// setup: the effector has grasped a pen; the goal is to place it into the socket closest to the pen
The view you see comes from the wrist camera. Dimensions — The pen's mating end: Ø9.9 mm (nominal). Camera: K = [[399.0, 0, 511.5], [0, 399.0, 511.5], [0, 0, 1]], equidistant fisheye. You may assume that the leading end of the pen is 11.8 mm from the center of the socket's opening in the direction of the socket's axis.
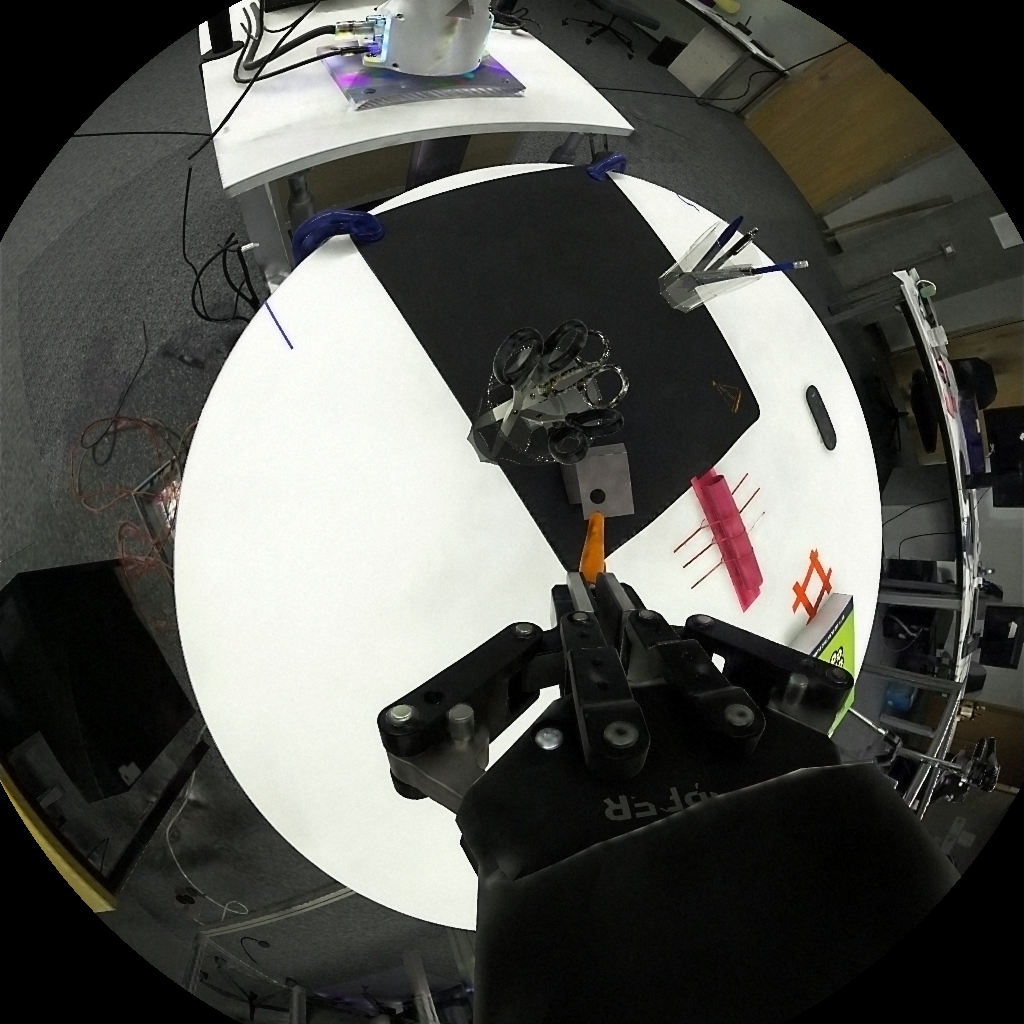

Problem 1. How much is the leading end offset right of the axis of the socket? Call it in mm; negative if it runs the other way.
0.6
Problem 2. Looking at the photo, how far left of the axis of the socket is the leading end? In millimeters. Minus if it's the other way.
-0.6
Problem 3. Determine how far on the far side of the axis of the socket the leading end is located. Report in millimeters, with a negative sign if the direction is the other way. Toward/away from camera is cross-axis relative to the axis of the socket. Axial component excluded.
7.9
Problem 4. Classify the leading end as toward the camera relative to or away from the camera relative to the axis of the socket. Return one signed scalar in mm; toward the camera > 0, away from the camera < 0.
-7.9
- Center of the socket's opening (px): (597, 496)
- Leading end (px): (597, 511)
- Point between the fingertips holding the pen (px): (587, 592)
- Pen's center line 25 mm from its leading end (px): (596, 522)
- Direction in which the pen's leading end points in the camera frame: [0.23, -0.29, 0.93]
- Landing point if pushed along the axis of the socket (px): (597, 506)
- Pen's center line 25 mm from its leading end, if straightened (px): (597, 522)
